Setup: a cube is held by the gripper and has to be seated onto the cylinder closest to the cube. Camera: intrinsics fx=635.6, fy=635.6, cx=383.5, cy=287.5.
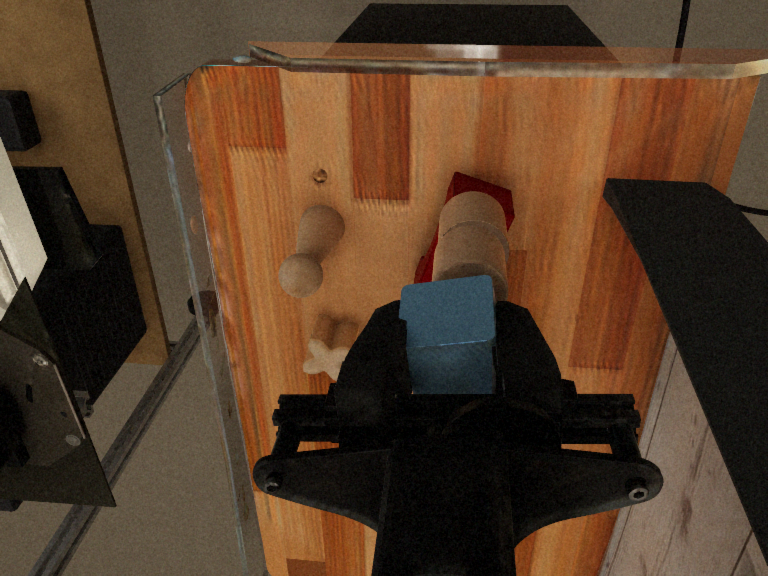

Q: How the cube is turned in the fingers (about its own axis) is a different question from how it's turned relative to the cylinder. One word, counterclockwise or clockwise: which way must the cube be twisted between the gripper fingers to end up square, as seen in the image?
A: clockwise

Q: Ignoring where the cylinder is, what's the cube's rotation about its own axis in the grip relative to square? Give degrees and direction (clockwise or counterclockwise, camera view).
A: 8° counterclockwise

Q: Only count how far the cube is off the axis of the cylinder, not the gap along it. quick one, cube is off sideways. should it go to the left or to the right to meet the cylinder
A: to the right

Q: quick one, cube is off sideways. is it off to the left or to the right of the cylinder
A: to the left

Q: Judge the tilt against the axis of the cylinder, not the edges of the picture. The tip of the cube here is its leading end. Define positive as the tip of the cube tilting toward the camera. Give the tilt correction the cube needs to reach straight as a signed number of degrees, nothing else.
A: -11

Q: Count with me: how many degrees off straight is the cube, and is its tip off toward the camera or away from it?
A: 11 degrees, toward the camera.

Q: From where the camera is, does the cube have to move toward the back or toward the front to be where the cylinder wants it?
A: back

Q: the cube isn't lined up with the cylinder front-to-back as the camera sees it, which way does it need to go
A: back, away from the camera

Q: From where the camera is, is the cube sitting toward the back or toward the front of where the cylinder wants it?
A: front
